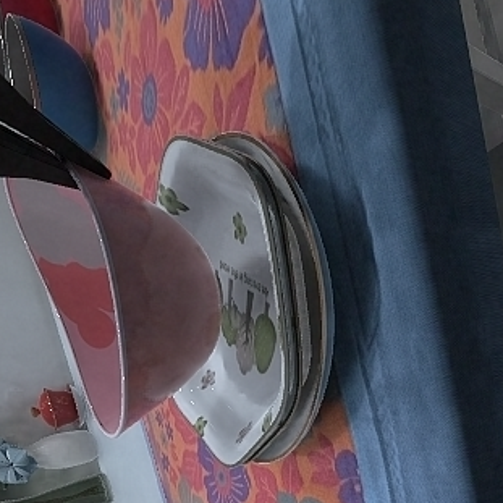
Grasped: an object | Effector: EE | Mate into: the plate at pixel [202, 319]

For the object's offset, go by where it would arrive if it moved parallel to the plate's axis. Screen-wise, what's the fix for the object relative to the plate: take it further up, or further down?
Take it further down on the screen.

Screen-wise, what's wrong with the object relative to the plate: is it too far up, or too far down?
It's too far up on the screen.

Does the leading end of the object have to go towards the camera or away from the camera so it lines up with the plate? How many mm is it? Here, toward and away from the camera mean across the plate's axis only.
Can't tell exactly from this view: somewhere between 4 mm towards and 7 mm away. I'd look again from closer, or from another side.
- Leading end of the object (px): (195, 301)
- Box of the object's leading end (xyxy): [173, 239, 222, 356]
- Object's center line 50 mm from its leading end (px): (112, 303)
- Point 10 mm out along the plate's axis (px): (187, 319)
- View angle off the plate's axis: 67 degrees
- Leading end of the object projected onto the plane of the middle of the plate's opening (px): (201, 300)
